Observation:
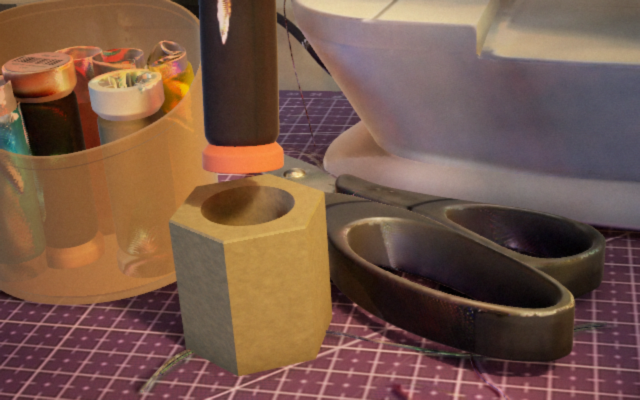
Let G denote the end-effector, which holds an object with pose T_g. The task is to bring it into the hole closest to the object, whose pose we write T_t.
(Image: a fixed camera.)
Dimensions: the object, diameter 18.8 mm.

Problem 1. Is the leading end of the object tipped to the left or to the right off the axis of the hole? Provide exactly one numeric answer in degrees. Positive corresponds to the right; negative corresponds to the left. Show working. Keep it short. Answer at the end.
Leading end at (243, 167)
30 mm back along its center line: (238, 36)
If it were straight, that would be at (230, 41)
The difference has a component of 8.8 px to the right
At about 4.5 px/mm, that's 8.8 / 4.5 = 2.0 mm
Its rear end leans asin(2.0 / 30) = 4° that way, so its leading end points to the left
So: -4
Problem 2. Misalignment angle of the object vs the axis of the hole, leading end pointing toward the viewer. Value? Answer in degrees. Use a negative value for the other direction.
+13
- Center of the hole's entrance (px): (247, 204)
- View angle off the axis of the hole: 65 deg
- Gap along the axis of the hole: 9.5 mm
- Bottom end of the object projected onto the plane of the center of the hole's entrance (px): (246, 204)
